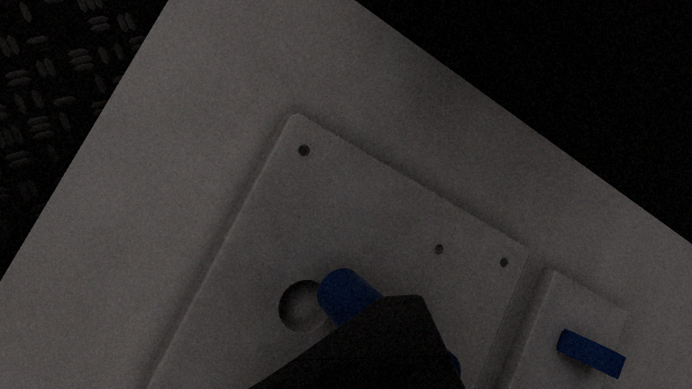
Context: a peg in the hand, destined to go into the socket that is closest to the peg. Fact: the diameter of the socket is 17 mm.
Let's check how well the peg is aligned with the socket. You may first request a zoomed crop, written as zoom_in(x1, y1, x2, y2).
zoom_in(250, 180, 420, 350)
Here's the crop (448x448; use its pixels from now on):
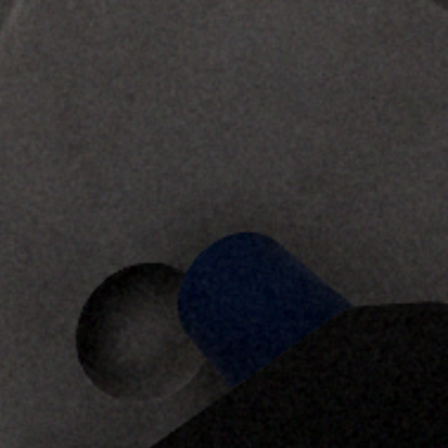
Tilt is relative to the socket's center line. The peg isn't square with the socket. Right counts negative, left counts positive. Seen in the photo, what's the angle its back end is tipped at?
-7°
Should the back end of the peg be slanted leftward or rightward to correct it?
It should be slanted leftward.
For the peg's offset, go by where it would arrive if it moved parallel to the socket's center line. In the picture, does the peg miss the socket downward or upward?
It misses upward in the picture.
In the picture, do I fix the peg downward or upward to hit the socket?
Fix it downward in the picture.
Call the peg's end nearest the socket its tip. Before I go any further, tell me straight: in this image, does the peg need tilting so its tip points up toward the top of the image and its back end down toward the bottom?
No
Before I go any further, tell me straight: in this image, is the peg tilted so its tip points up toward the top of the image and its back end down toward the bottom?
Yes
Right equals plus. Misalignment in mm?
11 mm
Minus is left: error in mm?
11 mm
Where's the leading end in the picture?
(236, 291)
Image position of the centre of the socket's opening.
(146, 332)
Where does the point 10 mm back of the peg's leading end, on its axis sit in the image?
(271, 327)
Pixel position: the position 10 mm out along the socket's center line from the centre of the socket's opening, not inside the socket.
(166, 358)
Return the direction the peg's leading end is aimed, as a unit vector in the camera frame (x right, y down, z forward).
[-0.43, -0.20, 0.88]
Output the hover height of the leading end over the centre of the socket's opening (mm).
3 mm
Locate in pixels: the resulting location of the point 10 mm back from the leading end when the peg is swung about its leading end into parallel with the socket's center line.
(262, 313)
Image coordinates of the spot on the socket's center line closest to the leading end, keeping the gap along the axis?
(152, 341)
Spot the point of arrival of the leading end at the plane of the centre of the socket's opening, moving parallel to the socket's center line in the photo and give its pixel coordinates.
(227, 284)
